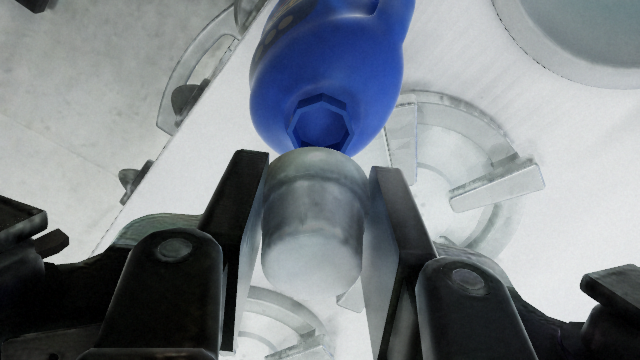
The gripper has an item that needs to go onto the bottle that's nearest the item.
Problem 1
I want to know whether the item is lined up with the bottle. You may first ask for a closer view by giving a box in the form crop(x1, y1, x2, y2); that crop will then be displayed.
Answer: crop(110, 0, 460, 350)
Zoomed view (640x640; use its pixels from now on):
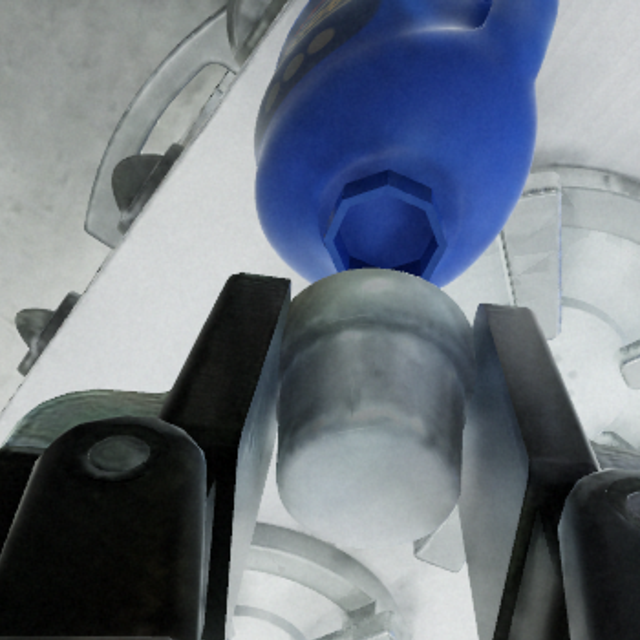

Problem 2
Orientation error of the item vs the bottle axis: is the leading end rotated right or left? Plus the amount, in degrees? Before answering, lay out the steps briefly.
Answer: Leading end at x=374, y=349
20 mm back along its center line: x=369, y=466
If it were straight, that would be at x=367, y=454
The difference has a component of 2.9 px right
At about 9.6 px/mm, that's 2.9 / 9.6 = 0.3 mm
Its back end leans asin(0.3 / 20) = 1° that way, so its leading end points left
Answer: left, 1°

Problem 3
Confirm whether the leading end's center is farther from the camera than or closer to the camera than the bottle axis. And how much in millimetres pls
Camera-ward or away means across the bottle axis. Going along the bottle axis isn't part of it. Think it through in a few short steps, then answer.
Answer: Leading end at x=374, y=349, bottle at x=385, y=243
Gap along the axis ≈ 36.9 mm
Pushed straight on, it lands at x=382, y=222
Its miss has a component of 21.4 px closer to the camera
Scale that way ≈ 5.75 px/mm
Offset = 21.4 / 5.75 = 3.7 mm
Answer: closer, 3.7 mm

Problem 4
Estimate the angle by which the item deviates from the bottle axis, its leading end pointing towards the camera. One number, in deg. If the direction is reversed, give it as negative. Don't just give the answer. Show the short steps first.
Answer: Leading end at x=374, y=349
20 mm back along its center line: x=369, y=466
If it were straight, that would be at x=367, y=454
The difference has a component of 12.4 px farther from the camera
At about 7.46 px/mm, that's 12.4 / 7.46 = 1.7 mm
Its back end leans asin(1.7 / 20) = 5° that way, so its leading end points closer to the camera
Answer: 5
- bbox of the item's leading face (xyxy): [272, 264, 475, 424]
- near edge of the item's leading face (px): x=379, y=264
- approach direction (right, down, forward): [0.02, -0.52, 0.85]
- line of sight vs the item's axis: 38°
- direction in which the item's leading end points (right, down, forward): [0.01, -0.59, 0.81]
